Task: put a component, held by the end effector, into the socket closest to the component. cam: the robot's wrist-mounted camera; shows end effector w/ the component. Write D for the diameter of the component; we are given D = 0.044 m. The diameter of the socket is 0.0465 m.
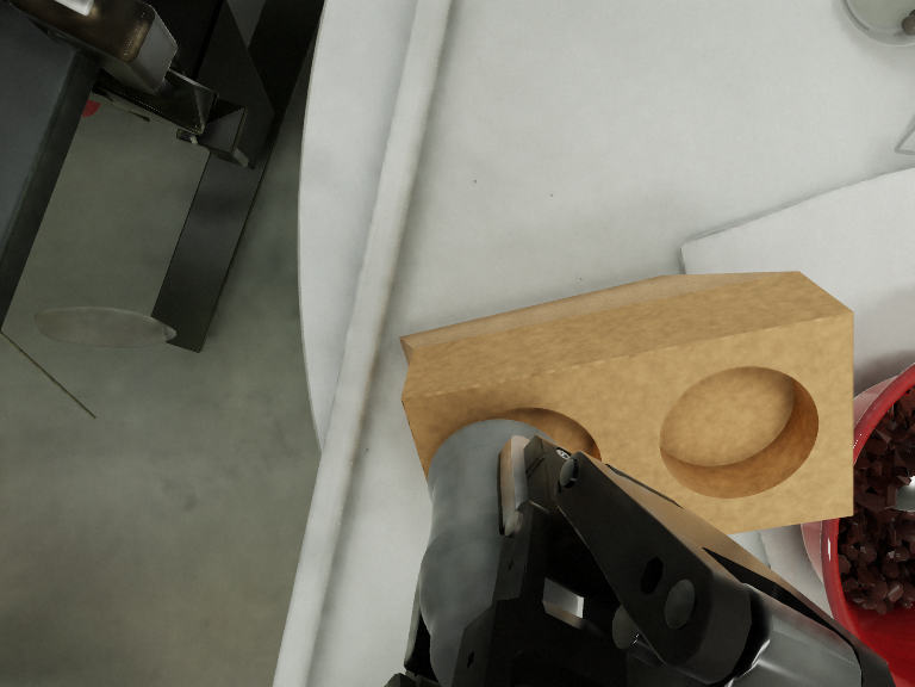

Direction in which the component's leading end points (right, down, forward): [0.07, -0.36, 0.93]
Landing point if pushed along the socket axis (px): (499, 467)
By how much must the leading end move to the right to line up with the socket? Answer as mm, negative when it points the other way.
8.7
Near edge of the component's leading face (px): (495, 417)
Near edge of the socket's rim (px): (524, 407)
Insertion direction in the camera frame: [0.04, -0.41, 0.91]
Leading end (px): (500, 482)
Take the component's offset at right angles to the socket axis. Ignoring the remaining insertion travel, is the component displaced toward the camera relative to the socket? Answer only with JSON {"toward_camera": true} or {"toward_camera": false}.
{"toward_camera": true}
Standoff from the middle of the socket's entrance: 7.5 mm
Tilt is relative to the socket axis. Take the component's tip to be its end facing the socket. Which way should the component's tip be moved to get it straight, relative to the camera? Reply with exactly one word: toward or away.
toward
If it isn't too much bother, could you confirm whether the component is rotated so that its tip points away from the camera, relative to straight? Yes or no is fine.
Yes
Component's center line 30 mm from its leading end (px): (499, 545)
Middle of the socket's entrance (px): (527, 471)
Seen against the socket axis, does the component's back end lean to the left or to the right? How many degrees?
Left, 1 degree
